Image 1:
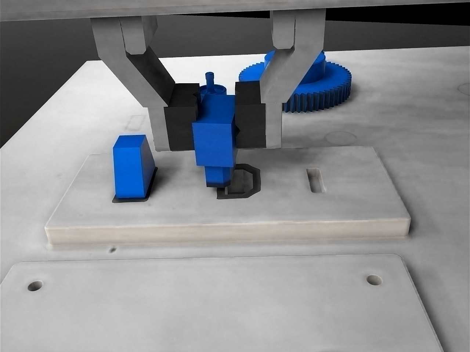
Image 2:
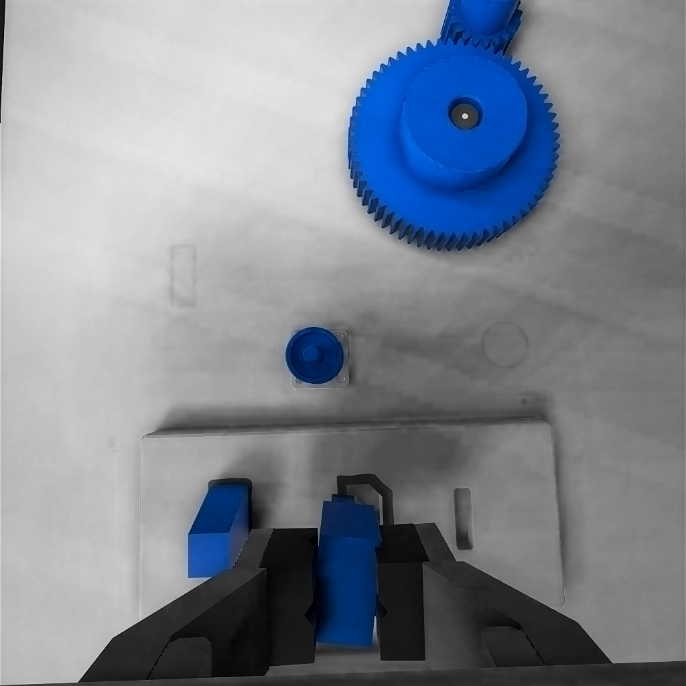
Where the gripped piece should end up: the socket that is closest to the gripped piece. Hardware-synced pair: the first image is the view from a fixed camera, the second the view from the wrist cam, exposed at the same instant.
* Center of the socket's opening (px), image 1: (239, 180)
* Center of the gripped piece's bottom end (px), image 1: (222, 174)
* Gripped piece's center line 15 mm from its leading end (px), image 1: (219, 137)
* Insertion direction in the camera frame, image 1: [0.04, 0.86, 0.52]
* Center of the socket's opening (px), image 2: (365, 518)
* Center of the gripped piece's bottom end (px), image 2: (344, 525)
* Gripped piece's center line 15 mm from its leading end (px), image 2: (344, 558)
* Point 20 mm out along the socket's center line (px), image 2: (371, 555)
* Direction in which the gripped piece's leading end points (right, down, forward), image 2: [-0.01, 0.01, 1.00]
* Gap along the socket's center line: 0.31 cm
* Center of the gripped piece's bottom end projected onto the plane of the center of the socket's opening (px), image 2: (344, 521)
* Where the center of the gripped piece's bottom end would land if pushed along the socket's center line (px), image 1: (222, 181)
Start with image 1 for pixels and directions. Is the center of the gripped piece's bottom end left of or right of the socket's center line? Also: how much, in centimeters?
0.59 cm left
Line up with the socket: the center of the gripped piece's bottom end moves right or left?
Right
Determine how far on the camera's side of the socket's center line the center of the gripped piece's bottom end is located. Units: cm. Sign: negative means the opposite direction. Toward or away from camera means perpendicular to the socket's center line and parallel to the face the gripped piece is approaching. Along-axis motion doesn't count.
0.00
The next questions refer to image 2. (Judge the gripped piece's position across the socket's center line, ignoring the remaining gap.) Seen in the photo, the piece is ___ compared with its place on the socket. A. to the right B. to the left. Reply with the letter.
B
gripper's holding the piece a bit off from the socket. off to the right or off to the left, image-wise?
to the left
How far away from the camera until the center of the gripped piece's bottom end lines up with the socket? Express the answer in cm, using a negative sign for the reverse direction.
0.00
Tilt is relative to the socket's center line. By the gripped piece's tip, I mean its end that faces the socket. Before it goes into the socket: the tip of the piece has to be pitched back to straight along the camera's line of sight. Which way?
Away from the lens
